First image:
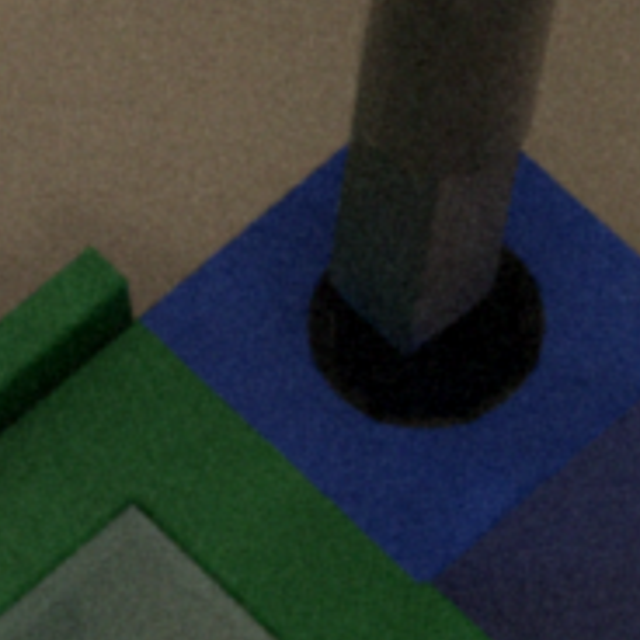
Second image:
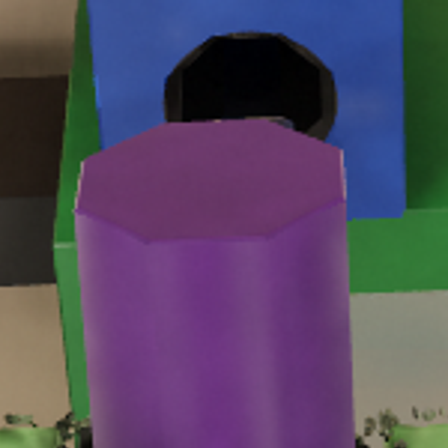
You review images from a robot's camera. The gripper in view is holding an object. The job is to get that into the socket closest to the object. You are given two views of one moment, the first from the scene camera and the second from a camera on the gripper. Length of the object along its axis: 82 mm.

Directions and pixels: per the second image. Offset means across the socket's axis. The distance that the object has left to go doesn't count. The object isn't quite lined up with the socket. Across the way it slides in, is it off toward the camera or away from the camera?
away
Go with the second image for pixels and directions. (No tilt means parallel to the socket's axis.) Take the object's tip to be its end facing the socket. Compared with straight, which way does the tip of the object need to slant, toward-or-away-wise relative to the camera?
Toward the camera
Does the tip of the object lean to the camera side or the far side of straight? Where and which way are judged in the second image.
It leans to the far side, by 11°.
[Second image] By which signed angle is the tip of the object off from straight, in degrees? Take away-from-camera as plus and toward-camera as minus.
+11°
